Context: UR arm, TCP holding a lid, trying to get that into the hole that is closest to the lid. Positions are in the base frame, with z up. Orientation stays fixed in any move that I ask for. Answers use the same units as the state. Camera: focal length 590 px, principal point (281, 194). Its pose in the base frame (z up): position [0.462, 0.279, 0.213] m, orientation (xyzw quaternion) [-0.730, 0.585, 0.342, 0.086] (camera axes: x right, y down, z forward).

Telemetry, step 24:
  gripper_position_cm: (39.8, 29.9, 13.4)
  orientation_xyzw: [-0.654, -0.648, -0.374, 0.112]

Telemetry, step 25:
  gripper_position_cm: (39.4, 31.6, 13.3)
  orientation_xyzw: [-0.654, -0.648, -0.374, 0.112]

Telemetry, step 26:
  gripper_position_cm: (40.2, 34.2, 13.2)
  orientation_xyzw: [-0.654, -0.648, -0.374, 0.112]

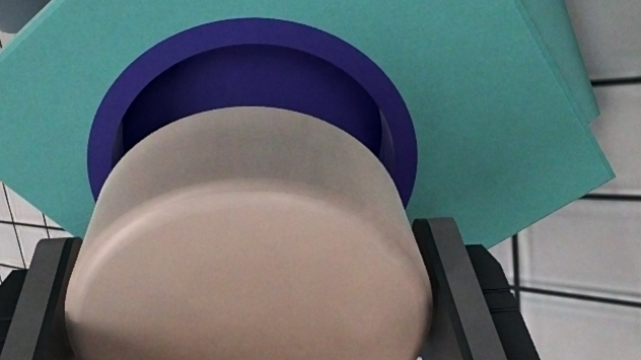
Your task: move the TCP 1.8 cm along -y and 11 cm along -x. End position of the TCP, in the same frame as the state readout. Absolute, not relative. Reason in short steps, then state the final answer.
Now at (40.2, 34.2, 13.2)
Move by (-11.0, -1.8, 0.0)
x: 40.2 - 11.0 = 29.2
y: 34.2 - 1.8 = 32.4
z: 13.2 + 0.0 = 13.2
Answer: (29.2, 32.4, 13.2)

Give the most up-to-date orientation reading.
[-0.654, -0.648, -0.374, 0.112]

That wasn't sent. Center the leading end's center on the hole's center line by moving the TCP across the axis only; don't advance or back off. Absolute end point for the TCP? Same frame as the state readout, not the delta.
(40.3, 34.1, 13.1)
